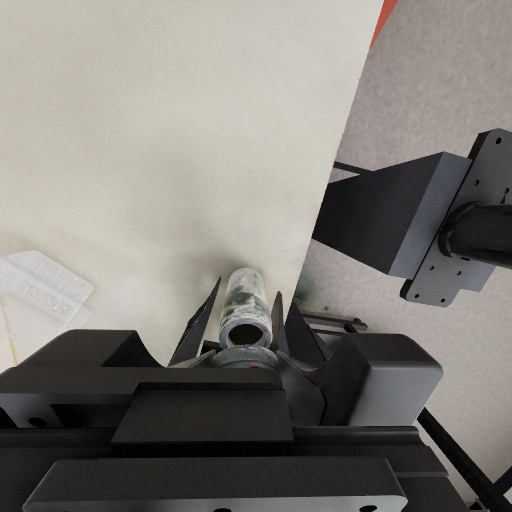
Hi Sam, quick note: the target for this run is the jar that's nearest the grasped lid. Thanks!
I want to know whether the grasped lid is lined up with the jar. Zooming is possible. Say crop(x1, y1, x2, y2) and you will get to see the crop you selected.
crop(170, 280, 310, 420)
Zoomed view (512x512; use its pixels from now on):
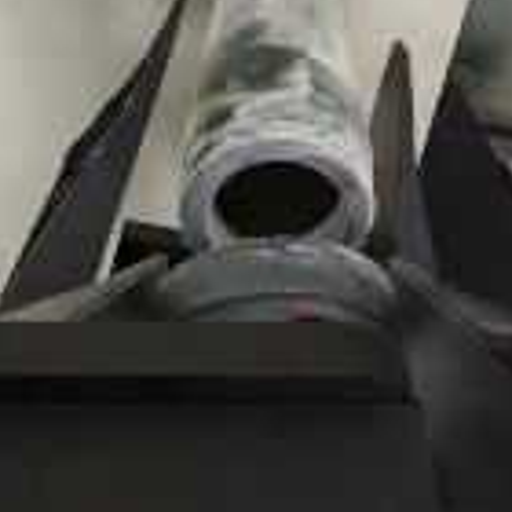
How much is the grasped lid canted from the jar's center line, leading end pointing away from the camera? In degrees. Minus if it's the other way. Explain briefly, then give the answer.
If it were straight, the grasped lid would be seen about 49° from end-on
It's seen about 63° from end-on
Its tail end leans 63 - 49 = 14° away from the camera, so its leading end points toward the camera
=> -14
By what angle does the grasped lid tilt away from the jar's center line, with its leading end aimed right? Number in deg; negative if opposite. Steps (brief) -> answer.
Leading end at (273, 307)
10 mm back along its center line: (274, 361)
If it were straight, that would be at (273, 353)
The difference has a component of 0.5 px right
At about 5.06 px/mm, that's 0.5 / 5.06 = 0.1 mm
Its tail end leans asin(0.1 / 10) = 1° that way, so its leading end points left
=> -1
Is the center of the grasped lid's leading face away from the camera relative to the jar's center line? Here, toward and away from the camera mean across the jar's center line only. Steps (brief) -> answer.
Leading end at (273, 307), jar at (276, 220)
Gap along the axis ≈ 15.0 mm
Pushed straight on, it lands at (274, 250)
Its miss has a component of 30.5 px away from the camera
Scale that way ≈ 3.44 px/mm
Offset = 30.5 / 3.44 = 8.9 mm
=> yes
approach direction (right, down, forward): [-0.06, -0.29, 0.96]
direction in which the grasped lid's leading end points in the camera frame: [-0.06, -0.51, 0.86]
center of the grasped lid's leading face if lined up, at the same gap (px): (276, 275)
